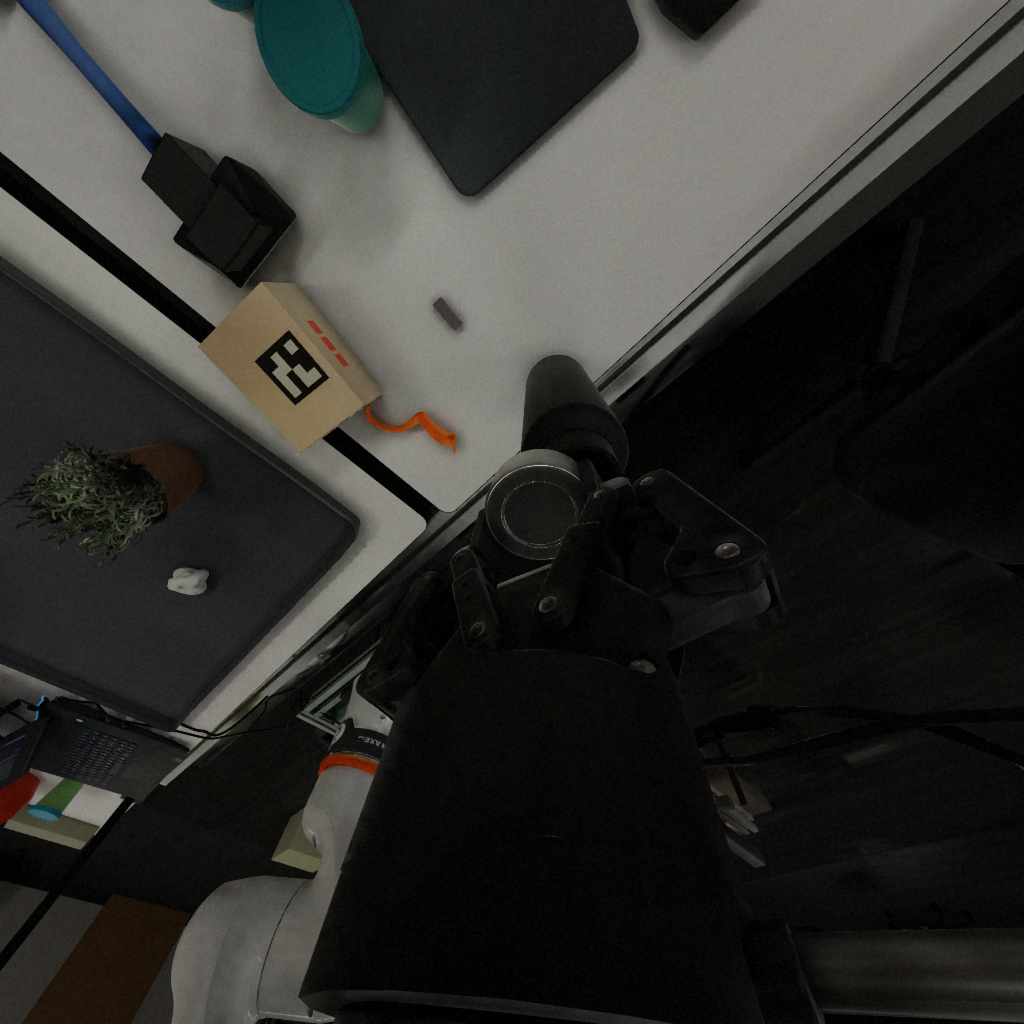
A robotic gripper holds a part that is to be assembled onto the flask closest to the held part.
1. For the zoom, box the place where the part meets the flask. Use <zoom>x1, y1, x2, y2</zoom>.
<zoom>440, 400, 690, 650</zoom>
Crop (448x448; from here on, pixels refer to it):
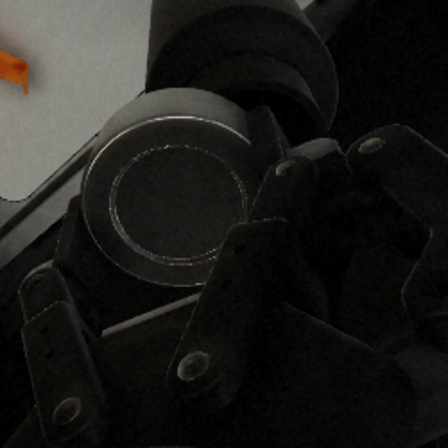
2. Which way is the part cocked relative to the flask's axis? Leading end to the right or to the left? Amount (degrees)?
3 degrees right
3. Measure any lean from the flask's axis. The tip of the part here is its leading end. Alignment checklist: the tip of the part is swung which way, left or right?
right
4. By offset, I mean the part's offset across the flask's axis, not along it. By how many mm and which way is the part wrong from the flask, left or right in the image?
23.3 mm left
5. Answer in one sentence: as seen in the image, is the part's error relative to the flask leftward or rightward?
Its error is leftward.
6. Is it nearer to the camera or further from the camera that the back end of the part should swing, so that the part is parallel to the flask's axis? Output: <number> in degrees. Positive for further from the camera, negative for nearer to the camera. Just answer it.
+2
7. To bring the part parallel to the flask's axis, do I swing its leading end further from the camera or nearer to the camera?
Nearer
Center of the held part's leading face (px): (180, 173)
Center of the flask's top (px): (252, 151)
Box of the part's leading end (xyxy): [90, 87, 272, 249]
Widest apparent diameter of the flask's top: 155 px
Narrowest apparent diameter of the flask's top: 134 px
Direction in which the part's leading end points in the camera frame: [0.10, -0.48, 0.87]
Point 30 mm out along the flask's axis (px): (264, 199)
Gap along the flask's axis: 11.1 mm
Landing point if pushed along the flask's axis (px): (179, 157)
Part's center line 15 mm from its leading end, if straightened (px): (181, 198)
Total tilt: 4 degrees
